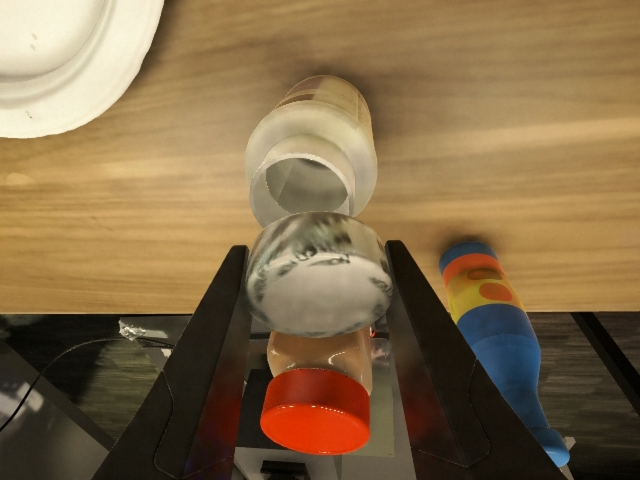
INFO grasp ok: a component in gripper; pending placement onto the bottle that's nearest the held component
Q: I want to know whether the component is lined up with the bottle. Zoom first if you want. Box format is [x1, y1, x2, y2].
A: [160, 110, 410, 360]
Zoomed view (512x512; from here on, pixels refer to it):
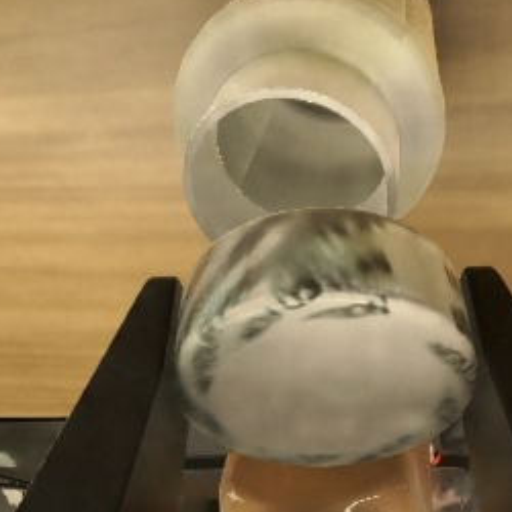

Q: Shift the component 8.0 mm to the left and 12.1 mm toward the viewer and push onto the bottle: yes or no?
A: No. Tilt the component's back end 10 deg to the left and 9 deg toward the viewer, pivoting on its leading end. Then make that move, and guide it straight on.

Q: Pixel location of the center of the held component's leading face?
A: (321, 301)

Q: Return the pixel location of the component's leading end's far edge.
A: (297, 375)

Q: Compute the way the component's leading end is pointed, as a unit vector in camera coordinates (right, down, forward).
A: [-0.04, -0.72, 0.69]

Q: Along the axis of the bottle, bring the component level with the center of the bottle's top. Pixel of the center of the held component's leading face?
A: (326, 271)

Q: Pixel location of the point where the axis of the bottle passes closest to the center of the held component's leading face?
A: (280, 219)
